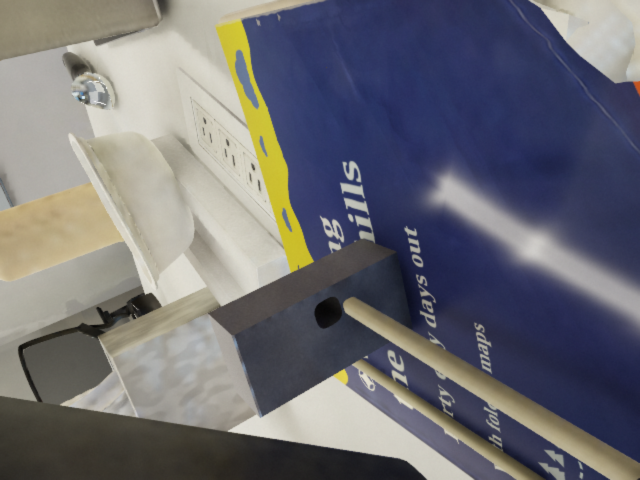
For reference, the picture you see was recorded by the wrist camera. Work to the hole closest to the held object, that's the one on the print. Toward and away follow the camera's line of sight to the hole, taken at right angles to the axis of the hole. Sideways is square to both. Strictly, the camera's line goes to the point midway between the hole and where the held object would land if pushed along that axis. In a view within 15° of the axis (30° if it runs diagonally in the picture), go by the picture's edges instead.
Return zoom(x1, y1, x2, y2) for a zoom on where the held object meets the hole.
zoom(290, 260, 410, 380)
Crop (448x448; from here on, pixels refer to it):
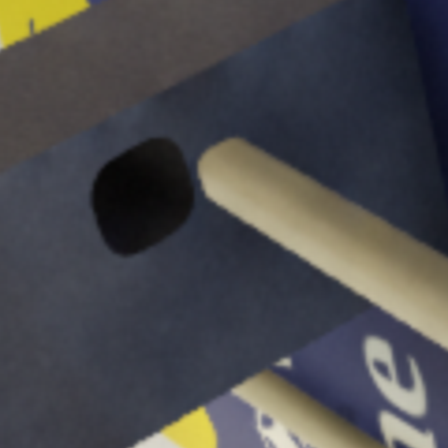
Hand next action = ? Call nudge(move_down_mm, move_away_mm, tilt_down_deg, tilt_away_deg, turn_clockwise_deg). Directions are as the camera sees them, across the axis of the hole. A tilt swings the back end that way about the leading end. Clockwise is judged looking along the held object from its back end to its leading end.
nudge(5.8, 0.1, -1, 6, 0)
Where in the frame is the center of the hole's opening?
(143, 196)
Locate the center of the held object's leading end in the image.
(226, 168)
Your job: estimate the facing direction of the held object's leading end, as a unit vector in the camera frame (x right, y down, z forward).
[-0.43, -0.19, 0.88]
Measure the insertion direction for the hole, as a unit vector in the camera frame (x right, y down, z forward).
[-0.51, -0.22, 0.83]
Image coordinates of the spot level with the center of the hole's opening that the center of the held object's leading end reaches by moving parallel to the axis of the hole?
(175, 140)
